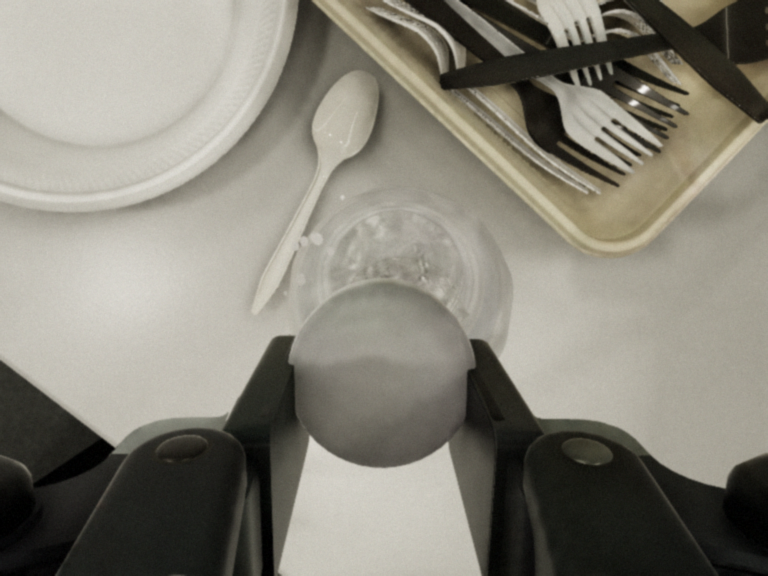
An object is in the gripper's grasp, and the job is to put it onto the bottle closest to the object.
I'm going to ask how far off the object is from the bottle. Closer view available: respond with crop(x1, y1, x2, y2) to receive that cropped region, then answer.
crop(220, 236, 560, 576)
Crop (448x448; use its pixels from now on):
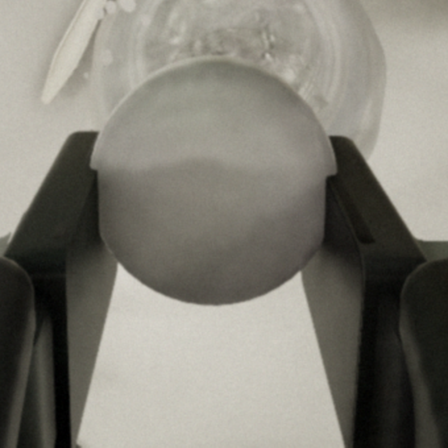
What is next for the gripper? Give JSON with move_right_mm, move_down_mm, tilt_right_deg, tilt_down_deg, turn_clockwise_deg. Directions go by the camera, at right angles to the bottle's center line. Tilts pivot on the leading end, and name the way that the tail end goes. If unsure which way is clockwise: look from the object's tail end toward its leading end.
{"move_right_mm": 3.8, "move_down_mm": -5.6, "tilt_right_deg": -1, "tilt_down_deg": 0, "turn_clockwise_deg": 0}
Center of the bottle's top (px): (241, 120)
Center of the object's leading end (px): (213, 164)
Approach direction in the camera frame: [0.02, -0.09, 1.00]
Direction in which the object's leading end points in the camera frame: [0.00, -0.09, 1.00]
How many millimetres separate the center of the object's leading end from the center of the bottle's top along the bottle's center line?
Can't tell exactly when looking along the axis: about 0 to 9 mm. A look from the side would help.
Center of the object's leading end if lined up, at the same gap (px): (242, 123)
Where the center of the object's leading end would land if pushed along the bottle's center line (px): (214, 161)
